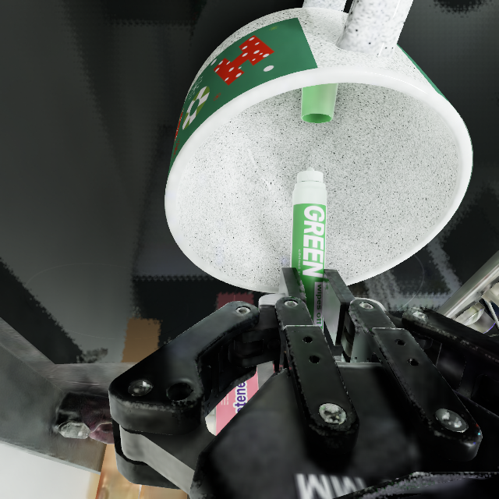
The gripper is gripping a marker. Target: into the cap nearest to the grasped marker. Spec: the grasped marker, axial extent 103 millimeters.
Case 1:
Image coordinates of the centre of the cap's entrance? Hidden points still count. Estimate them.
(316, 118)
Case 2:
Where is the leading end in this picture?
(310, 167)
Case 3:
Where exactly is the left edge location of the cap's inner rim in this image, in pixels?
(302, 118)
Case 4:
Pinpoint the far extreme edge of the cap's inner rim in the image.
(316, 122)
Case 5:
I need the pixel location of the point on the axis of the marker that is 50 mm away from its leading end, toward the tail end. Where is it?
(307, 261)
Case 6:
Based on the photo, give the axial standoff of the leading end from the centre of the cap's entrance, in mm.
23 mm
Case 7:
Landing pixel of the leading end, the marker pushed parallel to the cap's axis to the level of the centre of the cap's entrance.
(314, 123)
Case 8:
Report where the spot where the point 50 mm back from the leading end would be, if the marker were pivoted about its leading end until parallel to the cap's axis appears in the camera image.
(301, 260)
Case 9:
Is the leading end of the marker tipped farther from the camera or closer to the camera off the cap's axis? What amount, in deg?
farther, 7 degrees
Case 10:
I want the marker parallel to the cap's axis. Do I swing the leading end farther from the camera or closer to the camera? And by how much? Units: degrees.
closer, 7 degrees
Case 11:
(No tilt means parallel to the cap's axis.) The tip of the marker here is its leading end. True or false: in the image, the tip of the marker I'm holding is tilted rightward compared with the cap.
False
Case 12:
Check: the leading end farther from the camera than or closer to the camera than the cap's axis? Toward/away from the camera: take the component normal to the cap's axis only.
farther
